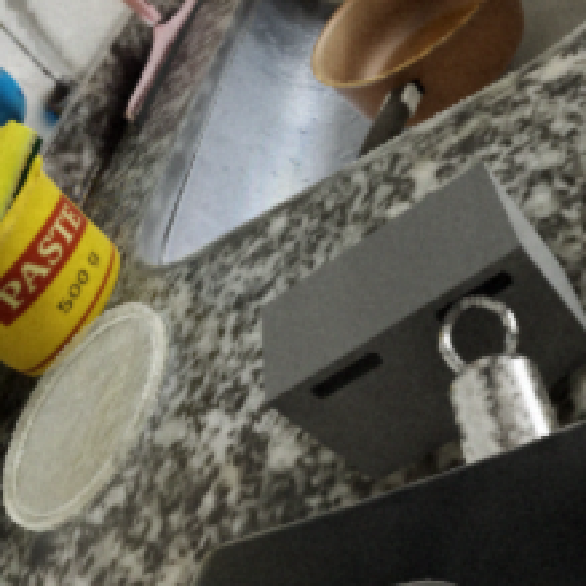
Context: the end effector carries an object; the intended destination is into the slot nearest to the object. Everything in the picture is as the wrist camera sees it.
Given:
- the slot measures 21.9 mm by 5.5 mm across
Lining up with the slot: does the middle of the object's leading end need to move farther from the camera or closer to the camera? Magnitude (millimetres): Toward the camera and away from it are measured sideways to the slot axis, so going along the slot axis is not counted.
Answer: 2 mm farther
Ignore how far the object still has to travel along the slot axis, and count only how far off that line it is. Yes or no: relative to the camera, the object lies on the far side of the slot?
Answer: No
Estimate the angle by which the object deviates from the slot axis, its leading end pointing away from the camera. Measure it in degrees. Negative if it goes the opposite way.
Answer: -6
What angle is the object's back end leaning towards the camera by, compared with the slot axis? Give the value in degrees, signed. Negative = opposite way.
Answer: -6
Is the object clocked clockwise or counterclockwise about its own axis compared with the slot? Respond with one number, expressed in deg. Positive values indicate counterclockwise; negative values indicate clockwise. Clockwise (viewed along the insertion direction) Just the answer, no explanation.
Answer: -13
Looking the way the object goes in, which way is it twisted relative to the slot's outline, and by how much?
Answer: Clockwise, 13°
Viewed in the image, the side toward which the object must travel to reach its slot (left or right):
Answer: Right
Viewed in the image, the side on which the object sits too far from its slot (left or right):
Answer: Left
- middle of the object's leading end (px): (465, 297)
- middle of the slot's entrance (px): (473, 298)
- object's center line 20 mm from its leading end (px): (485, 360)
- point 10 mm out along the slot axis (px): (483, 325)
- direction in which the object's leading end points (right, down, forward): [-0.23, -0.67, 0.71]
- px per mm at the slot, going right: 4.0
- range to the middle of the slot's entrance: 19.2 cm
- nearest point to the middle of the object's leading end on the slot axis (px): (475, 302)
